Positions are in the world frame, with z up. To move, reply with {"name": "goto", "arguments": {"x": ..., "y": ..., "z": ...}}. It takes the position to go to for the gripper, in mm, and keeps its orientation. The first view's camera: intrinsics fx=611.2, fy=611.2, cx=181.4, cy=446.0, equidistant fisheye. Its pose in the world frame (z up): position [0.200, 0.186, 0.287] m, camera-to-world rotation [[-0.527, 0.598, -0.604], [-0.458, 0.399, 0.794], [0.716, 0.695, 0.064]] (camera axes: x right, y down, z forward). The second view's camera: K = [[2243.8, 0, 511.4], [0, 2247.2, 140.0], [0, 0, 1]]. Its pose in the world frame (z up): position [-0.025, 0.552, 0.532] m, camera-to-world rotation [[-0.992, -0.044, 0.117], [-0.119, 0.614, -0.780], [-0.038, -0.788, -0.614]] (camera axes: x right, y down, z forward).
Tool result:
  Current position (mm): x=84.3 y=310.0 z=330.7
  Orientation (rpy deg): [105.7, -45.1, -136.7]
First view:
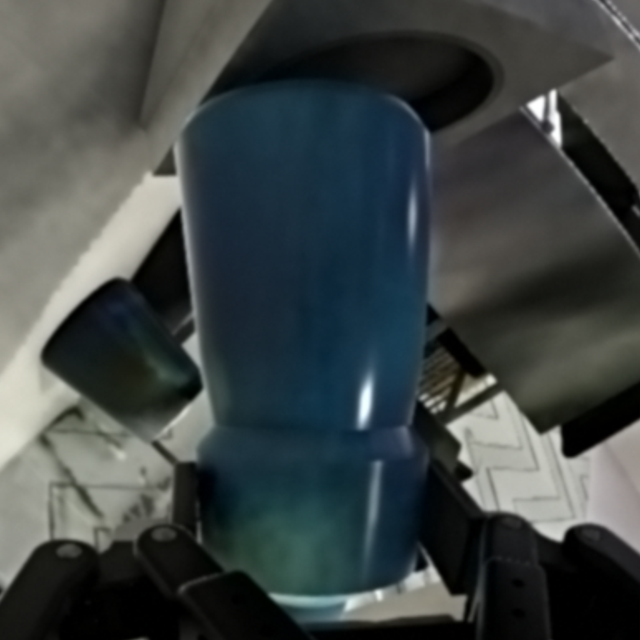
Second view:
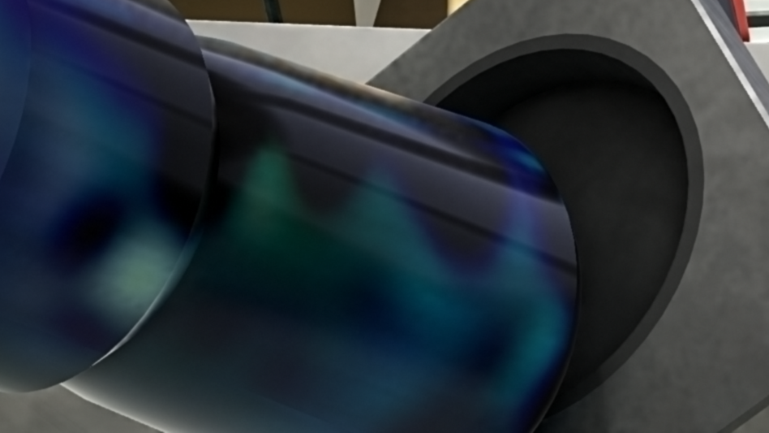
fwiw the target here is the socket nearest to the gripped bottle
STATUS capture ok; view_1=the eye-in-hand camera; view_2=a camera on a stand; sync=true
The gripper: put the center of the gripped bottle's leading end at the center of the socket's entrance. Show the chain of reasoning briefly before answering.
Now at x=84.3 y=310.0 z=330.7
Move by x=-13.2 y=-17.2 z=7.9
x: 84.3 - 13.2 = 71.1
y: 310.0 - 17.2 = 292.8
z: 330.7 + 7.9 = 338.6
Answer: {"name": "goto", "arguments": {"x": 71.1, "y": 292.8, "z": 338.6}}
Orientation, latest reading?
[105.7, -45.1, -136.7]
